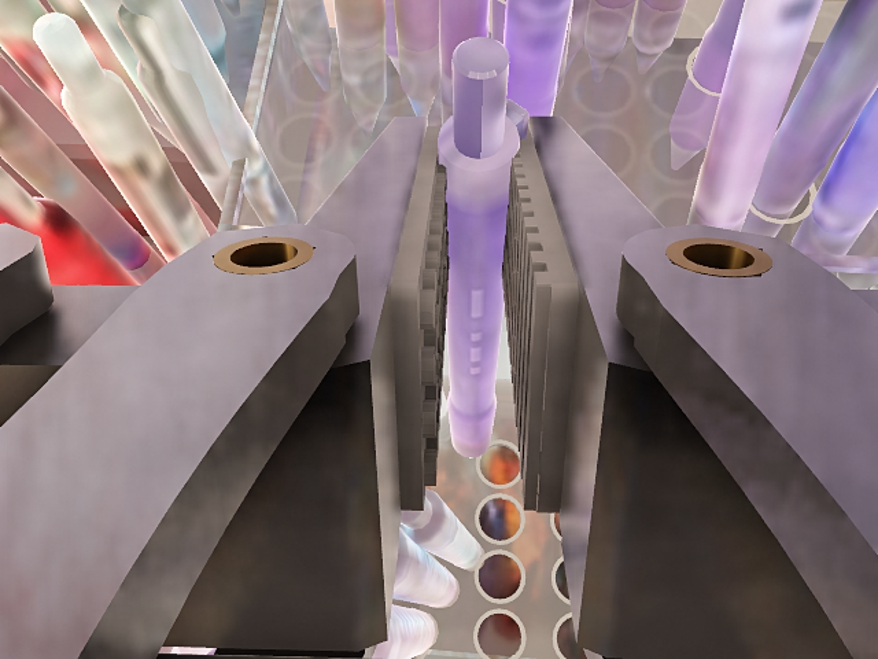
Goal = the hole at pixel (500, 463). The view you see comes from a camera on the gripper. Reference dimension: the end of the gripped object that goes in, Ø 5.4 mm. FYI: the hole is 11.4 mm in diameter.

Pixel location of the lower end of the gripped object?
(470, 456)

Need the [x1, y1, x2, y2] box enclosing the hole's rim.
[479, 443, 520, 484]

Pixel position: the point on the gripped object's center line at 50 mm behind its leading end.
(472, 391)

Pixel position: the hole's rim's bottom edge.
(500, 484)

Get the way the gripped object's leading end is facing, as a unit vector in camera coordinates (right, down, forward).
[0.03, 0.44, 0.90]

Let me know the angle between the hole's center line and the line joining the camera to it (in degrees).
10°

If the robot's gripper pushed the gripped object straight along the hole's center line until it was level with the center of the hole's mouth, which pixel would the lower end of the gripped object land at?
(470, 456)

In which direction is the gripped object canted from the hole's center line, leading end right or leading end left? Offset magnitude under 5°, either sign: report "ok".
ok

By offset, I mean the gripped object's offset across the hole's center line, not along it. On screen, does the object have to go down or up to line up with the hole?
Down

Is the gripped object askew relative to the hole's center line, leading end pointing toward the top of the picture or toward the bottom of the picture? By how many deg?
down, 6°

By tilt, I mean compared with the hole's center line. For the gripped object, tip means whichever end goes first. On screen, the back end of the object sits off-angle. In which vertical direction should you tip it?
Down

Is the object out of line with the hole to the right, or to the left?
left
